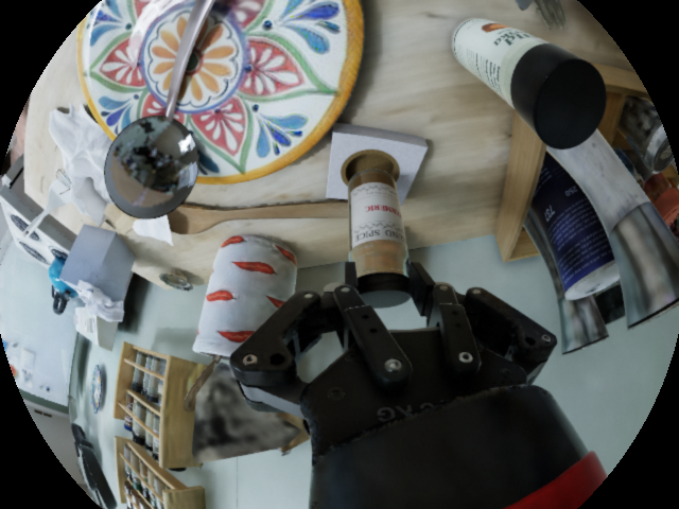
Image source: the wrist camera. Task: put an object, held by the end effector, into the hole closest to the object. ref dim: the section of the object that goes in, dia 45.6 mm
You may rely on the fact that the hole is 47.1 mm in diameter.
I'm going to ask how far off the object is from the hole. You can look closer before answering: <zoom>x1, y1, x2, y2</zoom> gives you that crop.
<zoom>260, 70, 490, 300</zoom>
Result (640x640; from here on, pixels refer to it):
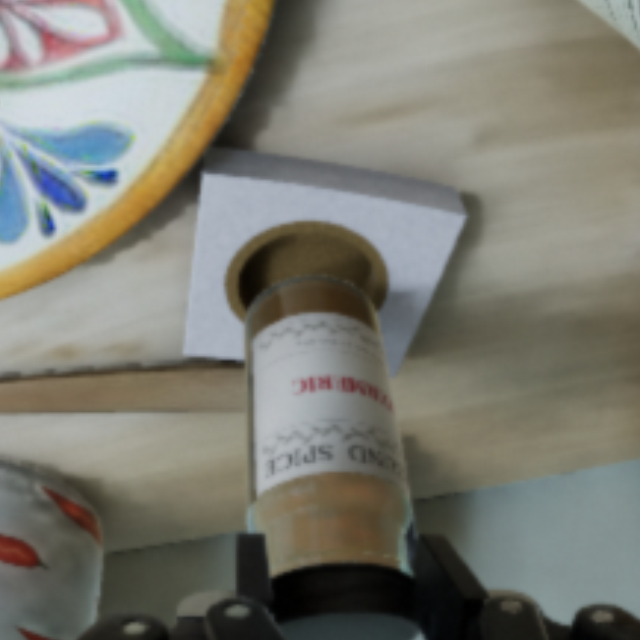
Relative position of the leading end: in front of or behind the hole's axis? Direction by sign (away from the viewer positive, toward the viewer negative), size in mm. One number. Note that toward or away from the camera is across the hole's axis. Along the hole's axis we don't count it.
+9.1
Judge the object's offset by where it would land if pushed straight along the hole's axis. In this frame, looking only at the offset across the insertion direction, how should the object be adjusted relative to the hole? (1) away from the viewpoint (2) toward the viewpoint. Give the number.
2
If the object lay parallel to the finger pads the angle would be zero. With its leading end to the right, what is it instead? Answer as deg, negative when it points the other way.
+0.1
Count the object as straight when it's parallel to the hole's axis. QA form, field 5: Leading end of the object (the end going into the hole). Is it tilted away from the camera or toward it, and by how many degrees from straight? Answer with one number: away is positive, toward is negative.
-1.5°
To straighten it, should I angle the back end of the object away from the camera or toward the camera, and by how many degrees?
Toward the camera, 1.5 degrees
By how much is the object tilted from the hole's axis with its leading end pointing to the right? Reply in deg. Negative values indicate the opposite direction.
-0.9
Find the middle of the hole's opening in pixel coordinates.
(307, 287)
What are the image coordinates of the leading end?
(310, 321)
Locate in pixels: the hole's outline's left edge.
(238, 293)
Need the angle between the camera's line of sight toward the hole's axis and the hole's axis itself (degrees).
40.3°
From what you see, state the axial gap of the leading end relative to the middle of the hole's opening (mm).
7.3 mm
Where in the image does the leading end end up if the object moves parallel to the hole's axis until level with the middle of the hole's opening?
(309, 307)
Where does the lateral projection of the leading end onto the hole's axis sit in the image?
(308, 301)
